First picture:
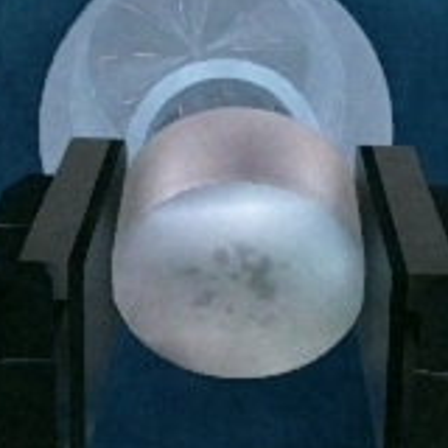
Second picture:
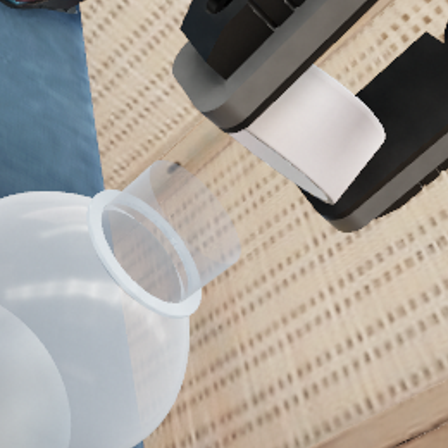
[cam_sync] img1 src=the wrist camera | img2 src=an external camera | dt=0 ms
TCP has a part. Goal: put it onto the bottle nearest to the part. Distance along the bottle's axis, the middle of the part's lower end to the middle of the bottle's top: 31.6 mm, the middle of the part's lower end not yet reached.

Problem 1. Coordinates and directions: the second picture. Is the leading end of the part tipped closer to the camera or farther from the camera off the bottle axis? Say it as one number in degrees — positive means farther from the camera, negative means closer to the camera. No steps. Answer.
-22

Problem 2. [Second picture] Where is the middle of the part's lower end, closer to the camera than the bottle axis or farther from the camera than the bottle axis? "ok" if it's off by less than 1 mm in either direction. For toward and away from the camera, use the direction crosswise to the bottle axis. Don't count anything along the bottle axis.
ok

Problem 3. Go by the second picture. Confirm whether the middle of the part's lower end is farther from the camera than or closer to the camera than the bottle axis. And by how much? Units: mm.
1 mm closer

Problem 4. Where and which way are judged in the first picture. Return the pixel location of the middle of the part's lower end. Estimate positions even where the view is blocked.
[238, 205]

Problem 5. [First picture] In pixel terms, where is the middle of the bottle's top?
[223, 159]

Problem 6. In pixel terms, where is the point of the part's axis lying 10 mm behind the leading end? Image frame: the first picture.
[238, 258]

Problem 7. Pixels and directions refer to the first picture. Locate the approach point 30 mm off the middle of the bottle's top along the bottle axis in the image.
[235, 206]

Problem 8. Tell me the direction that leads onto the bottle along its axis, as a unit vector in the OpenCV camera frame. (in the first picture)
[-0.02, -0.01, 1.00]

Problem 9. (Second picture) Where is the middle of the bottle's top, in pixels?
[148, 249]

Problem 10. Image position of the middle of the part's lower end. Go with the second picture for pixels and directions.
[265, 154]

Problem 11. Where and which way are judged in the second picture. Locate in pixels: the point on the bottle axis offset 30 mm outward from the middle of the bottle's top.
[259, 158]

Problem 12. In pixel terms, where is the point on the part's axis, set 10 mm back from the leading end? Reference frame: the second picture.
[299, 110]

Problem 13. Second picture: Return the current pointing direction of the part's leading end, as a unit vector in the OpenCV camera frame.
[-0.60, 0.79, 0.09]

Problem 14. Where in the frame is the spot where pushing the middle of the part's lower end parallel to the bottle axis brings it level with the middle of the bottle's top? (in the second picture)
[147, 251]

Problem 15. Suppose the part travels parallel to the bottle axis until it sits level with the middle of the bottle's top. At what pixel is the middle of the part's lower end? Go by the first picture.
[225, 155]
